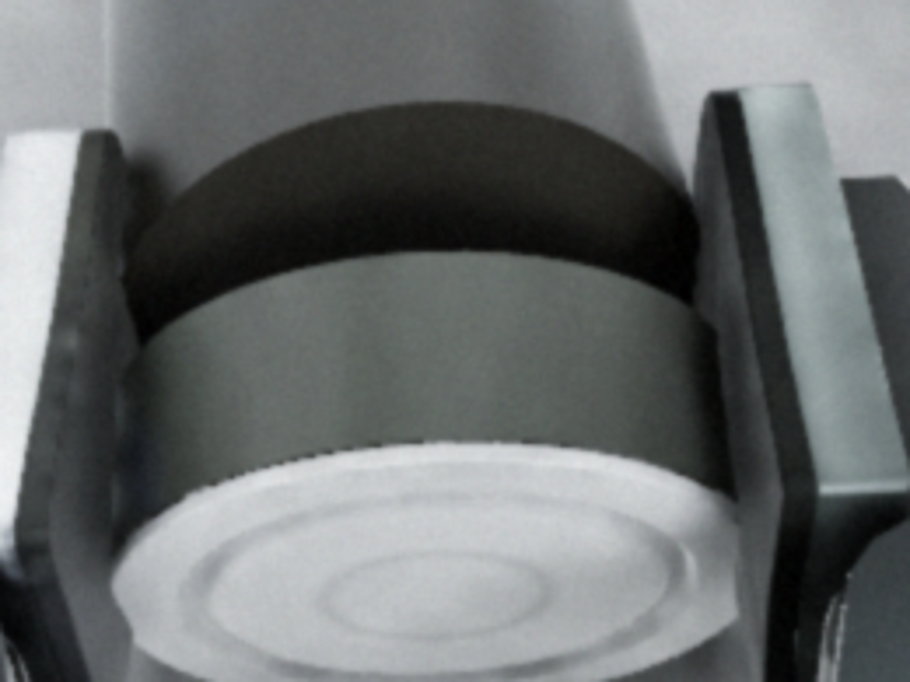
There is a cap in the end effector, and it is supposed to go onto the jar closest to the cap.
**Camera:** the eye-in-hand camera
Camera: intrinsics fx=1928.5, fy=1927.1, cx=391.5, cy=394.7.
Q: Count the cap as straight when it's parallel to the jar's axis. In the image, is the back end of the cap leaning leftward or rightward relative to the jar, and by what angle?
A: Leftward, 5.1°

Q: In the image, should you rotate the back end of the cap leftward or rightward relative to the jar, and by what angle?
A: Rightward, 5.1°

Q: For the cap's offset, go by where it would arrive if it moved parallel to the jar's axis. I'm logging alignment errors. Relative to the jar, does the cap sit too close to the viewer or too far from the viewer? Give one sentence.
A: It sits too far from the viewer.

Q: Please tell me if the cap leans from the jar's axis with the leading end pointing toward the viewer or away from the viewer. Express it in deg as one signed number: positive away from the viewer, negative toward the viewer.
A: -11.4
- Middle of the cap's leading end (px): (426, 416)
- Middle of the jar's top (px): (412, 328)
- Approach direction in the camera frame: [-0.11, -0.77, 0.63]
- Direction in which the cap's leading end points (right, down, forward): [-0.04, -0.88, 0.46]
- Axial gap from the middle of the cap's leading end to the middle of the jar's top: 7.2 mm
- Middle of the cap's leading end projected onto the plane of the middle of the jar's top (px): (414, 335)
